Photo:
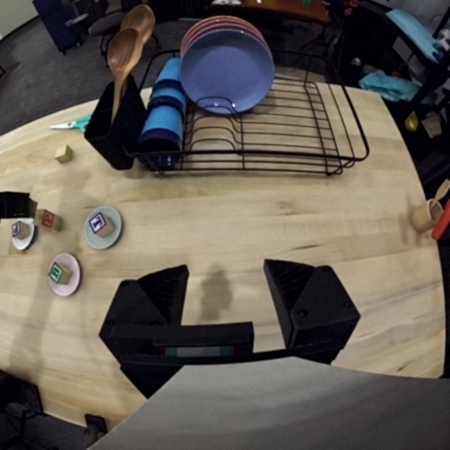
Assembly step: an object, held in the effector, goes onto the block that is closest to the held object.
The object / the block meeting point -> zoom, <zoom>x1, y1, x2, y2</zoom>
<zoom>0, 170, 100, 270</zoom>
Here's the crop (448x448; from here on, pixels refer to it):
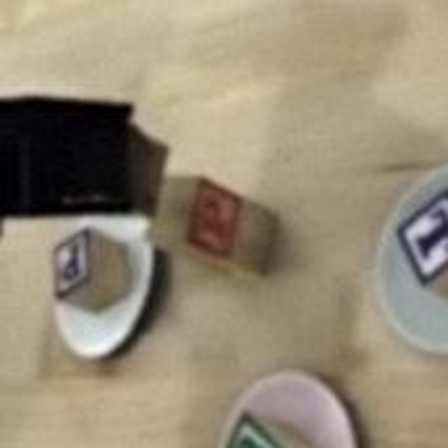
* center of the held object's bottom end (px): (140, 183)
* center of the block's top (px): (171, 207)
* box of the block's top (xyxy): [142, 174, 201, 241]
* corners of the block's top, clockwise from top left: (157, 175), (201, 174), (186, 241), (142, 239)
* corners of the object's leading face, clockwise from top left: (128, 148), (171, 147), (154, 220), (111, 218)
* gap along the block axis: 1.9 cm
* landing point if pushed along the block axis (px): (170, 198)
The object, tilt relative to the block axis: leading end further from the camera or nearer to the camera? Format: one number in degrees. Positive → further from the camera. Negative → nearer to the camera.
1.8
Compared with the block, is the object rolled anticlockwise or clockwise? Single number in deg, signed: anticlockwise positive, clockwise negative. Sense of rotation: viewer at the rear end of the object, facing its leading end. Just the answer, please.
-0.3
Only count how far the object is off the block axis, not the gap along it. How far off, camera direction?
3 mm too far from the camera.
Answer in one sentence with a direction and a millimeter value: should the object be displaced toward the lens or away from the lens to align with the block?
It should be displaced 3 mm toward the lens.
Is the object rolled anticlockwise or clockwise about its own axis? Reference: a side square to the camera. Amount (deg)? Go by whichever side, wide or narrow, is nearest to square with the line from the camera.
anticlockwise, 14.9°
